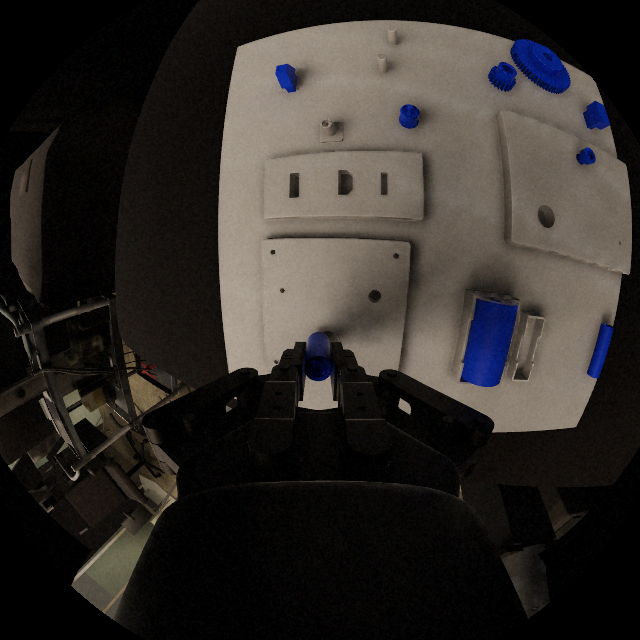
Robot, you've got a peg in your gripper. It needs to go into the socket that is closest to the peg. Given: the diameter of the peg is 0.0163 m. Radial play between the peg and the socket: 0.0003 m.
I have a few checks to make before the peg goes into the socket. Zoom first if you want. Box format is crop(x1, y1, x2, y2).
crop(240, 280, 350, 390)
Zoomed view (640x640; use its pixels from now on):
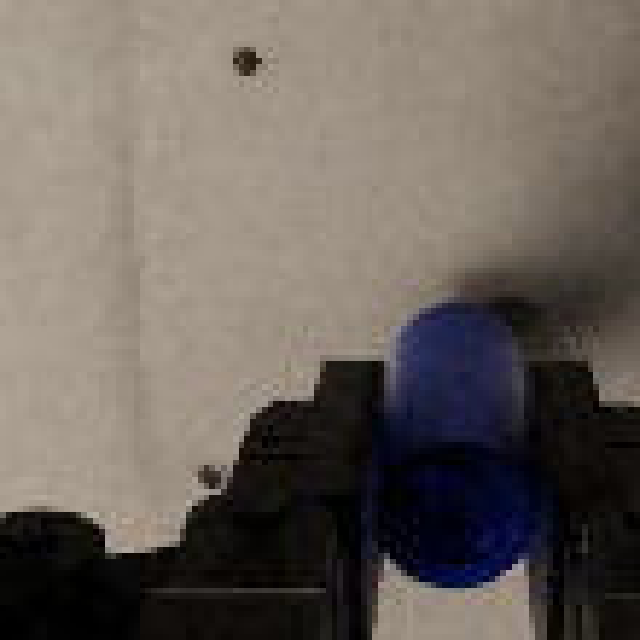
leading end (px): [456, 360]
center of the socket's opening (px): [515, 361]
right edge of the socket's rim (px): [580, 367]
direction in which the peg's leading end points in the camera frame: [0.00, -0.24, 0.97]
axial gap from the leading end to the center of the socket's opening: 2.9 mm
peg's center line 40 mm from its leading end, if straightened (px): [356, 490]
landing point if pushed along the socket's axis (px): [462, 352]

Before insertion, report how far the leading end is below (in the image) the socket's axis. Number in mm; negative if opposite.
-0.5

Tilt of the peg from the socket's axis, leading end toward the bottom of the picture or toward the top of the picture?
down

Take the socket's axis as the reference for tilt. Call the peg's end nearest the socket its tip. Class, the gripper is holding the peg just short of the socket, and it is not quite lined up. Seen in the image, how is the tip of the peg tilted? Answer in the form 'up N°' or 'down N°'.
down 2°

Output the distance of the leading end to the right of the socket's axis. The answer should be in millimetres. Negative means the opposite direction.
-7.2

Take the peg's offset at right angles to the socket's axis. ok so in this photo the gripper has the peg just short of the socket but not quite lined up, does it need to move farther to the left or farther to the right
farther to the right

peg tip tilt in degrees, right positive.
-15

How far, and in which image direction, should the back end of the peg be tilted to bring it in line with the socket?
15° to the left
